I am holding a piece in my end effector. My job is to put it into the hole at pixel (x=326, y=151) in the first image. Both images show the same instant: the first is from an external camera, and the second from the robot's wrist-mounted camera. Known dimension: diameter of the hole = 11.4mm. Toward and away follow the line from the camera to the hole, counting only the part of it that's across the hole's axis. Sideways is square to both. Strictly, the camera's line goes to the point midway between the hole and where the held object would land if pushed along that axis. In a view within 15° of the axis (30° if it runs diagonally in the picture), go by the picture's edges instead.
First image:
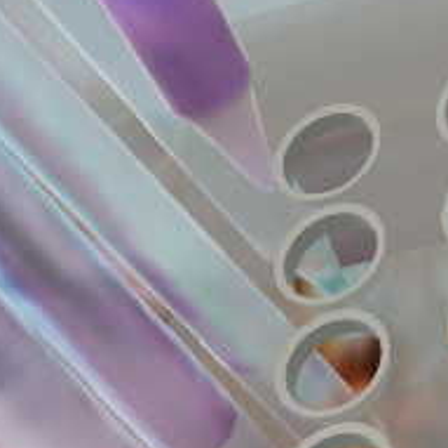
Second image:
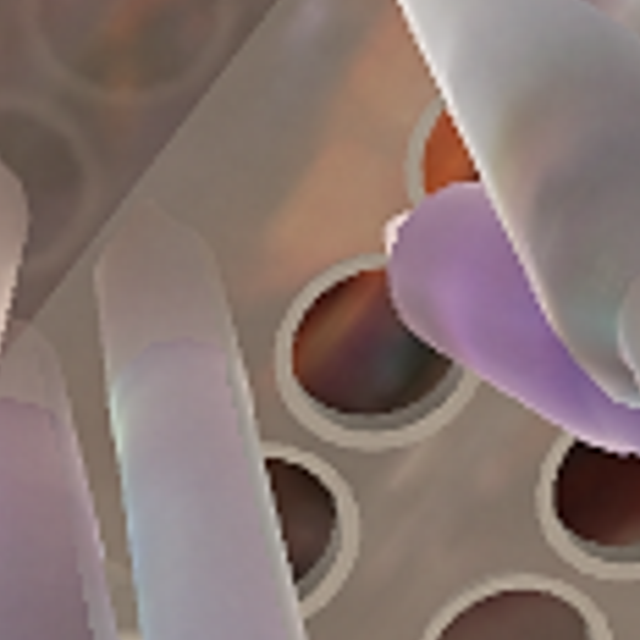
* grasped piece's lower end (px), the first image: (271, 191)
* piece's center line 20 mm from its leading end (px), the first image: (191, 55)
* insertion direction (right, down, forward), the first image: [0.39, 0.56, 0.73]
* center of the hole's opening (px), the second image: (512, 162)
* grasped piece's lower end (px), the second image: (395, 230)
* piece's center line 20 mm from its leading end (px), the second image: (494, 277)
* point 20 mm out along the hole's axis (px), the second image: (580, 276)
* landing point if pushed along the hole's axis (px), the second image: (385, 210)
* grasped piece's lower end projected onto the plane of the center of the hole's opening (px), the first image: (285, 209)
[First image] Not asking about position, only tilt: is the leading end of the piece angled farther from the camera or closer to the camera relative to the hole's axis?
closer
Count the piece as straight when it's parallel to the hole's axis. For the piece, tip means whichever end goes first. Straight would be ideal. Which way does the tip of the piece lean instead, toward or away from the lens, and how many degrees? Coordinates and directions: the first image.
Toward the lens, 13°
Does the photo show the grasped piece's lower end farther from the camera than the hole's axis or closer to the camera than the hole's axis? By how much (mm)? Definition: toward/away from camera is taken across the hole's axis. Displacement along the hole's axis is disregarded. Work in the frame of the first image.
closer, 4 mm
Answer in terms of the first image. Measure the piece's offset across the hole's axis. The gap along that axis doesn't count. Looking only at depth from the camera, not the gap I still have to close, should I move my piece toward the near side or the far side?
Toward the far side.
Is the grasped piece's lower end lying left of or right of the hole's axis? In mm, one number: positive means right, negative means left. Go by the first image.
-8
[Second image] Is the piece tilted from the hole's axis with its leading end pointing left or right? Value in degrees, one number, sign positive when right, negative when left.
-12
